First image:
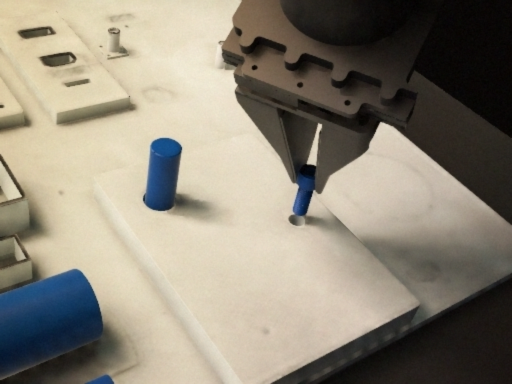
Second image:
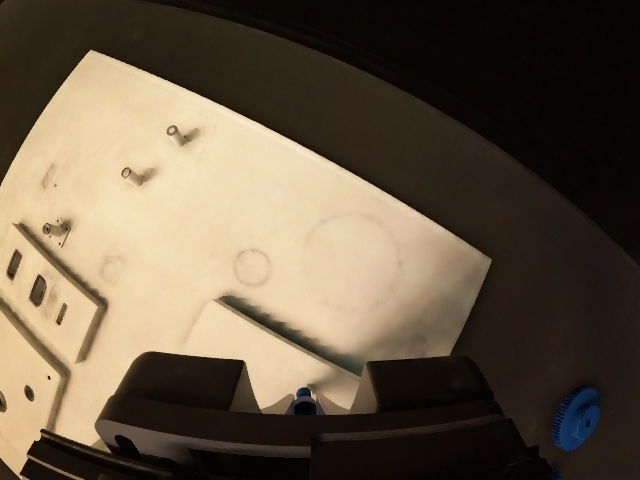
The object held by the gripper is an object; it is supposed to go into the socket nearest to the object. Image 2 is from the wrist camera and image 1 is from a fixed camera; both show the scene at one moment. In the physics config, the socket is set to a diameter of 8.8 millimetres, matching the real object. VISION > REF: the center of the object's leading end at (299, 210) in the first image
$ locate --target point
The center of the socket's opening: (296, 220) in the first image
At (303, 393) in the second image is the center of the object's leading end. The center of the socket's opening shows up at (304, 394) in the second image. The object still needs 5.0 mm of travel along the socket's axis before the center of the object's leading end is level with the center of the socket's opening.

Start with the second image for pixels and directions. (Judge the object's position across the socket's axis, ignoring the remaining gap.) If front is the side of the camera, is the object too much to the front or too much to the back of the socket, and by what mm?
Too much to the front, 2.1 mm.
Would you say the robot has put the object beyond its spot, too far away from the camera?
No
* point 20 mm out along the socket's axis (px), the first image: (305, 192)
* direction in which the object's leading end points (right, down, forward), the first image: [-0.17, 0.74, 0.66]
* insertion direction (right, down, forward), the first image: [-0.18, 0.74, 0.65]
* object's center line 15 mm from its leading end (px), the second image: (304, 403)
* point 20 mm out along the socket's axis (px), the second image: (305, 406)
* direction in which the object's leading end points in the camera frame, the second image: [-0.08, 0.13, 0.99]
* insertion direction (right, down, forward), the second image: [-0.08, 0.15, 0.99]
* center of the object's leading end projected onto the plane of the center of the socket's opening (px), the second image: (303, 391)
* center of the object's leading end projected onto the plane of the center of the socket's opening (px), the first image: (297, 217)
